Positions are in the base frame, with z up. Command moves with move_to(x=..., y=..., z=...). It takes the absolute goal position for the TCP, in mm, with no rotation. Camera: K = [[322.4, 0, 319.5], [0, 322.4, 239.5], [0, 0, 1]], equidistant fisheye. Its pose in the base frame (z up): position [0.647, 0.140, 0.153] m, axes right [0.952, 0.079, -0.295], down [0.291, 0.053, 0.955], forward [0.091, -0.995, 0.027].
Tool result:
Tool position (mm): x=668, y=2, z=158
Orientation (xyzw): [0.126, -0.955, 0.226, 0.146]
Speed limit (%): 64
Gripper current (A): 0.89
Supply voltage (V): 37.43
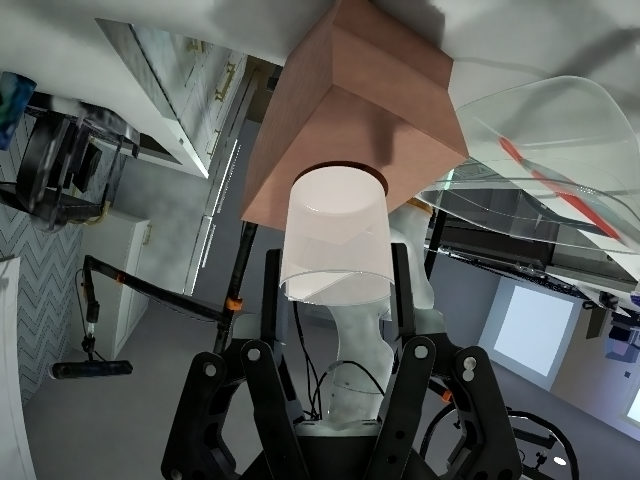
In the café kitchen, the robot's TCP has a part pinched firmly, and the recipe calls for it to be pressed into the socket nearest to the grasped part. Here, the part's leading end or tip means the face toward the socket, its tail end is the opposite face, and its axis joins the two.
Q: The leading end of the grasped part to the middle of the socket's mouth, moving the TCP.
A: move_to(x=670, y=-2, z=156)
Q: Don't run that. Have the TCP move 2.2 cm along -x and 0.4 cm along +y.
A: move_to(x=646, y=6, z=158)
